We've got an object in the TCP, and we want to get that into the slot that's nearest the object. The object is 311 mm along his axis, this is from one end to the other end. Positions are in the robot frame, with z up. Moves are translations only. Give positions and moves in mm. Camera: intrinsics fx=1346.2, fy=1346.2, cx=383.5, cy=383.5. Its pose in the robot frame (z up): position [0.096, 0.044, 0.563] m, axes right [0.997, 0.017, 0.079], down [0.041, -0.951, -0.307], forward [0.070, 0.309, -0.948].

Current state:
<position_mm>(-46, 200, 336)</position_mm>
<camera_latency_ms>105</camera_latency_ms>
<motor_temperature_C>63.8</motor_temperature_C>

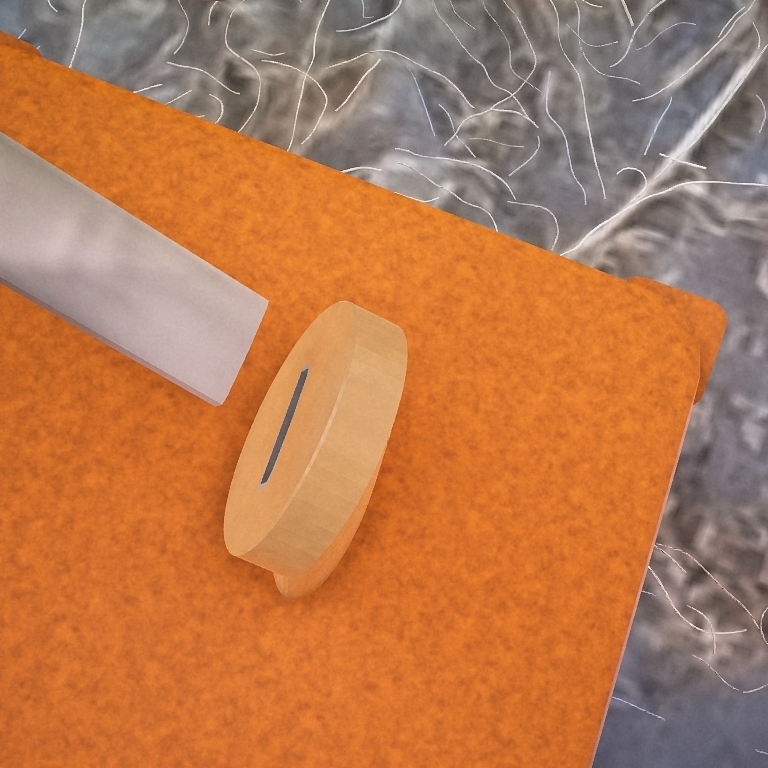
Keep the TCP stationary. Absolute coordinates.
(-46, 200, 336)
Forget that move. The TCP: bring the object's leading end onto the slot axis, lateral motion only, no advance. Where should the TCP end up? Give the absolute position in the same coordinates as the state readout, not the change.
(-50, 189, 336)
